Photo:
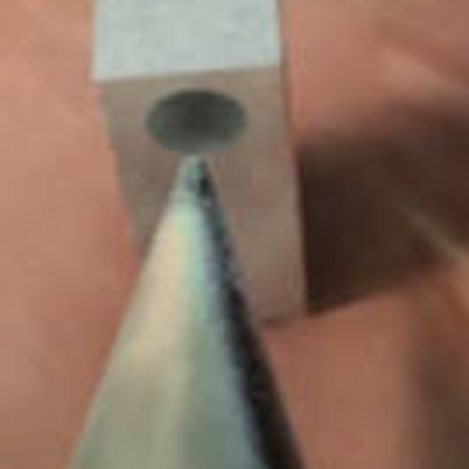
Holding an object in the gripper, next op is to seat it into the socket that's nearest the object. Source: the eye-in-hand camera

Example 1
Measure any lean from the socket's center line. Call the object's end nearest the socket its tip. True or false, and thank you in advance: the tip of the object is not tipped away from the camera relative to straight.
False
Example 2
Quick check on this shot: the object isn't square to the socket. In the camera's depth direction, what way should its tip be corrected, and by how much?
Toward the camera, 12.5°
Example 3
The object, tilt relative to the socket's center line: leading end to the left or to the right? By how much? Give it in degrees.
right, 1.4°
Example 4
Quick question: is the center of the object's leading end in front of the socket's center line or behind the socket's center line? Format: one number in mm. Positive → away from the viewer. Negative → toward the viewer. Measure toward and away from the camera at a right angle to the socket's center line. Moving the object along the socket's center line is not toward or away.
5.2
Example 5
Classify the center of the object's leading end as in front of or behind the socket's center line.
behind
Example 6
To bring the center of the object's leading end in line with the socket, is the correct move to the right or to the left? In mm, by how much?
right, 0.4 mm
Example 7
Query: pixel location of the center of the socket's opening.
[196, 123]
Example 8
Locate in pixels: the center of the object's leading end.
[194, 157]
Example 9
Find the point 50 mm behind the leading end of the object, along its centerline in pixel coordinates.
[191, 397]
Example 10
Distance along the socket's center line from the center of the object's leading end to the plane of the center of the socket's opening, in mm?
2.9 mm
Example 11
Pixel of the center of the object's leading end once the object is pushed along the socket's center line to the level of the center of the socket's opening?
[194, 143]
